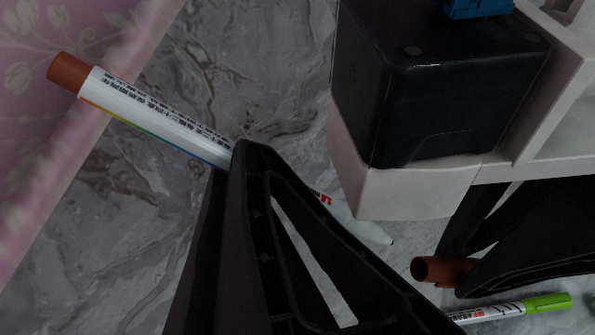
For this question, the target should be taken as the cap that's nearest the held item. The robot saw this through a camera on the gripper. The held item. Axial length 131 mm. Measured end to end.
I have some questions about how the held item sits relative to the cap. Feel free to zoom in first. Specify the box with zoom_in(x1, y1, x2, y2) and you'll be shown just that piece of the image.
zoom_in(330, 180, 450, 300)
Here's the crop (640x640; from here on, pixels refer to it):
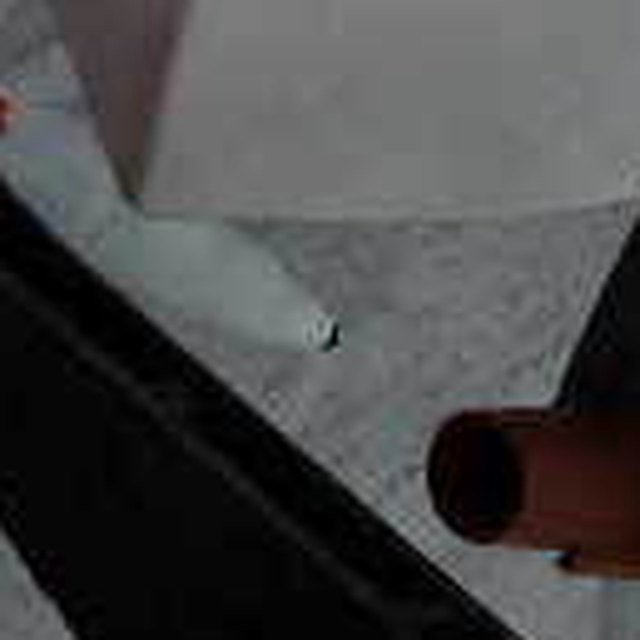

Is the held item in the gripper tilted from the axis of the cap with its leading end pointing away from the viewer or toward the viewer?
Away

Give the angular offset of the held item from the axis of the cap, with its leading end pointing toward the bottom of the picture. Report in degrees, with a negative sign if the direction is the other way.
16.4

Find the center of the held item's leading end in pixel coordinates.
[334, 341]

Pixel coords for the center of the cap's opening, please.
[473, 476]

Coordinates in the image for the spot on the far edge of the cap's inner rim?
[430, 472]

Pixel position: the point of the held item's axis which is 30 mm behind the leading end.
[61, 197]

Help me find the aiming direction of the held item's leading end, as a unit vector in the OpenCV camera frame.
[0.77, 0.44, 0.47]

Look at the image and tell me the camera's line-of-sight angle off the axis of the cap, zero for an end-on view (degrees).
43.7°

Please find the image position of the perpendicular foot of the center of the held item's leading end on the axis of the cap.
[321, 471]

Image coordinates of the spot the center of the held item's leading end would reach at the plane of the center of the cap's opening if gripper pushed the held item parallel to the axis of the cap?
[485, 351]

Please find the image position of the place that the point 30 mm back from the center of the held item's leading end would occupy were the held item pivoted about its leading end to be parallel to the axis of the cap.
[14, 318]
